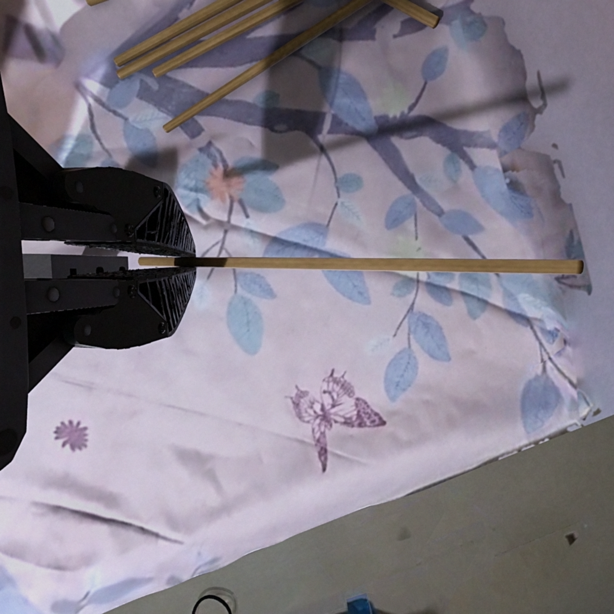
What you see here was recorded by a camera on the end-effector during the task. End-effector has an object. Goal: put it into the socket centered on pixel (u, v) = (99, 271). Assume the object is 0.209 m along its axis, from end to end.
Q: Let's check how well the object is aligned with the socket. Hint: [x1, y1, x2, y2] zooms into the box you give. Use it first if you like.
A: [40, 170, 200, 330]
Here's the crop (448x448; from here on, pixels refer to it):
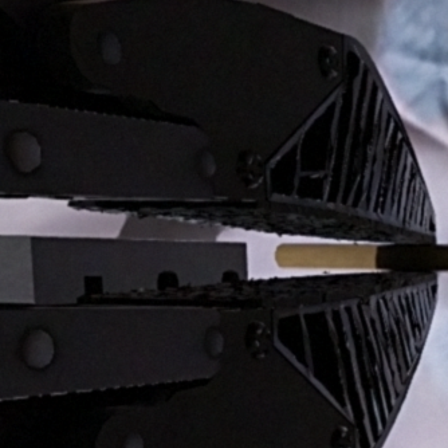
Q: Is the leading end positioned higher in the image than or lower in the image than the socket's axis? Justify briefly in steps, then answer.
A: Leading end at (281, 256), socket at (168, 285)
Gap along the axis ≈ 30.9 mm
Pushed straight in, it lands at (143, 253)
Its miss has a component of 31.0 px up in the image
Scale that way ≈ 4.89 px/mm
Offset = 31.0 / 4.89 = 6.3 mm
Final answer: higher
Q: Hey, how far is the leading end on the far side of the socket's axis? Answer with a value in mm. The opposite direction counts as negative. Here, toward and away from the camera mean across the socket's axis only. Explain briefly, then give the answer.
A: Leading end at (281, 256), socket at (168, 285)
Gap along the axis ≈ 30.9 mm
Pushed straight in, it lands at (143, 253)
Its miss has a component of 23.5 px closer to the camera
Scale that way ≈ 3.6 px/mm
Offset = 23.5 / 3.6 = 6.5 mm
Final answer: -6.5
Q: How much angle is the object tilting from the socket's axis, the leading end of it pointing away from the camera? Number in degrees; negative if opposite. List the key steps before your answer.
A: If it were straight, the object would be seen about 55° from end-on
It's seen about 50° from end-on
Its tail end leans 55 - 50 = 5° closer to the camera, so its leading end points farther from the camera
Final answer: 5
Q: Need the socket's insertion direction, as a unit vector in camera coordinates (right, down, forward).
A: [-0.98, -0.04, 0.18]
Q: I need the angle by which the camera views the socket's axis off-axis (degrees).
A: 50 degrees
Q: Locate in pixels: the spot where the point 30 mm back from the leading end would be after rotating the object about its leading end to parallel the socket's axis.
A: (421, 258)
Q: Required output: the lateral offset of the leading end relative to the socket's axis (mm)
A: 9.1 mm
